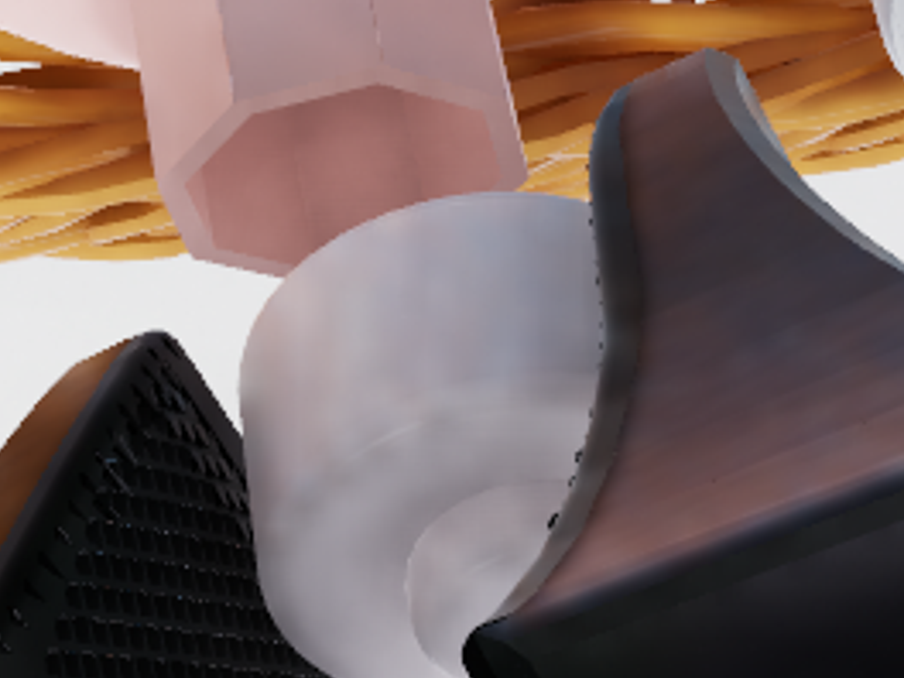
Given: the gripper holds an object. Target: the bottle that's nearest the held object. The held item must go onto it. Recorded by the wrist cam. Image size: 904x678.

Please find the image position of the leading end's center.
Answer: (473, 353)

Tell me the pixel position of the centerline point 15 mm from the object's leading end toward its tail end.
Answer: (516, 574)

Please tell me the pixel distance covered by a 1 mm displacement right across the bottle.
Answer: 18.9

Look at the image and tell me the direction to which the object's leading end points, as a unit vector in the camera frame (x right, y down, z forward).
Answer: [-0.07, -0.69, 0.72]

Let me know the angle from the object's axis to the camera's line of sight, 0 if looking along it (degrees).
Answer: 48°

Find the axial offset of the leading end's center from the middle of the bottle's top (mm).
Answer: 8.3 mm

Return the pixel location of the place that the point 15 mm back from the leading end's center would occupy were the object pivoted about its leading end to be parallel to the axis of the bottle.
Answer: (526, 609)

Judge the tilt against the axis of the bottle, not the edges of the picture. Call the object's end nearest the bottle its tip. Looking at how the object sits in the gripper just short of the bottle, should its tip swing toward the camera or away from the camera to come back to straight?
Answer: Its tip should swing 13° toward the camera.

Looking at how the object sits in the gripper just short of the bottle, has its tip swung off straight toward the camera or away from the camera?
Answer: Its tip has swung 13° away from the camera.

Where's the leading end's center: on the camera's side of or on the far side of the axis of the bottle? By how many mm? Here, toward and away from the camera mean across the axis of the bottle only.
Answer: Far side, 6.1 mm
